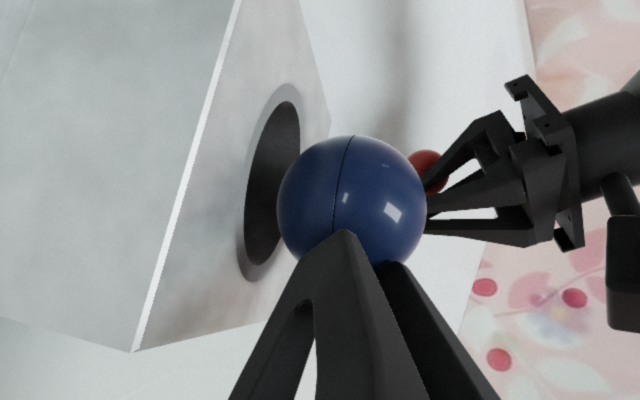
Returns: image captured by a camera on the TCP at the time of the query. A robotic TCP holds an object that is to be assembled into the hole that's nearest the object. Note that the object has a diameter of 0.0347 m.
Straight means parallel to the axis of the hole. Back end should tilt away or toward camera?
away

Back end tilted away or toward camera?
toward

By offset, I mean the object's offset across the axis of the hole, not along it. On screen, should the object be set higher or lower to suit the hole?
higher

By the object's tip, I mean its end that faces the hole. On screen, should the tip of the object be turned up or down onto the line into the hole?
up

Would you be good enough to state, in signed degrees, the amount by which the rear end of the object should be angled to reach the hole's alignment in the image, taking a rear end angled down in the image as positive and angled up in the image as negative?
+4.9°

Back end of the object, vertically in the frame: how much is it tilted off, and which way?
4.9°, up
